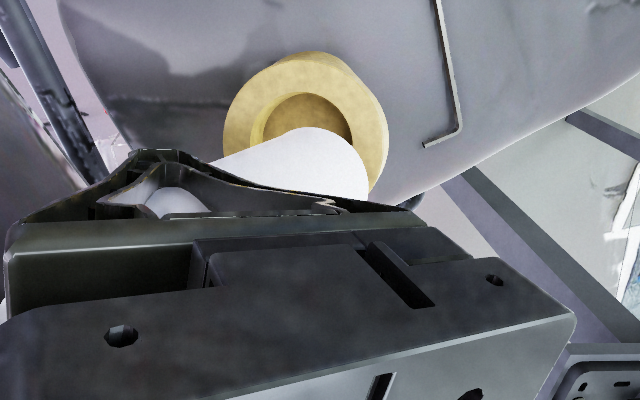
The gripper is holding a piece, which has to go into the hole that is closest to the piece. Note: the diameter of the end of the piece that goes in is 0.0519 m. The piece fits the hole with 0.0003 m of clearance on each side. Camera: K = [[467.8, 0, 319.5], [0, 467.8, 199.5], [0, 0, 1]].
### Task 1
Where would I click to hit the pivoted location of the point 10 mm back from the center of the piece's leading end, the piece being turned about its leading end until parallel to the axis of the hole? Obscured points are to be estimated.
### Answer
(309, 187)
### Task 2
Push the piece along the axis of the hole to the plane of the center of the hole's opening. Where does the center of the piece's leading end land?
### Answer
(323, 177)
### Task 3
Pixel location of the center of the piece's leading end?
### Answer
(314, 183)
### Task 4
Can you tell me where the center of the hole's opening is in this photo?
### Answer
(300, 146)
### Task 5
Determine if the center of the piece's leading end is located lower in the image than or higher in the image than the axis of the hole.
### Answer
Lower
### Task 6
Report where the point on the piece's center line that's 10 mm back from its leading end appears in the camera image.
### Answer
(305, 189)
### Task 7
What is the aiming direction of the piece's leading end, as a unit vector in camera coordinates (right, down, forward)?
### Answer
[0.37, -0.29, 0.88]
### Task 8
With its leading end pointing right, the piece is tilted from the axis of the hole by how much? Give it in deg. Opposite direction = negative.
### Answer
9.6
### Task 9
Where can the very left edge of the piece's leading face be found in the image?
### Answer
(263, 179)
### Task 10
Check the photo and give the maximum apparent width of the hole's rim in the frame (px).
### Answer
107
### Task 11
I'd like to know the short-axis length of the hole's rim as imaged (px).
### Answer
102
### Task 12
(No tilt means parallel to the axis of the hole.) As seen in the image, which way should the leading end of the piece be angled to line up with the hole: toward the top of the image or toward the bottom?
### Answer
bottom
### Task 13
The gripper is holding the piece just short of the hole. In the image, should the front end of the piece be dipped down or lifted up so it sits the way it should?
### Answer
down
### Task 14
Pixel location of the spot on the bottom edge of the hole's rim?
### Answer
(300, 198)
